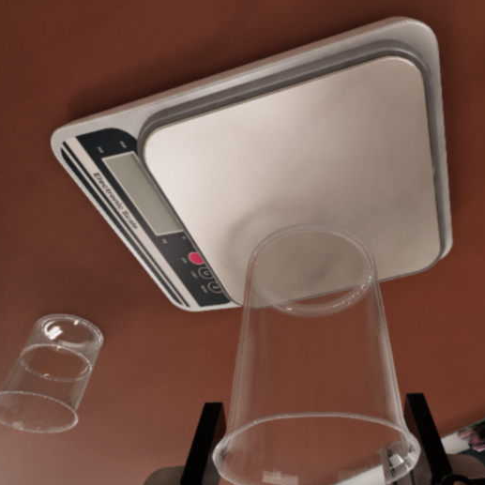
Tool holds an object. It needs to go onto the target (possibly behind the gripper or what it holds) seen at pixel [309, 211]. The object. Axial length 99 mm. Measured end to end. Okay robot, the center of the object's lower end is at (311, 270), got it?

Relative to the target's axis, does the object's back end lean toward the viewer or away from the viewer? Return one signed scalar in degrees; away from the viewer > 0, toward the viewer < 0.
1
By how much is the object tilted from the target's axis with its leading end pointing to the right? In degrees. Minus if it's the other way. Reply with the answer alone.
1
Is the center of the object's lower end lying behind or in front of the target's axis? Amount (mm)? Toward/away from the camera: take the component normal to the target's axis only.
behind, 16.4 mm
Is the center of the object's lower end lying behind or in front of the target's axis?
behind
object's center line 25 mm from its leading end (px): (312, 307)
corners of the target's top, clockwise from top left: (126, 136), (422, 43), (444, 266), (239, 313)
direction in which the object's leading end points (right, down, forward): [-0.03, -0.71, 0.71]
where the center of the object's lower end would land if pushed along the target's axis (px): (309, 234)
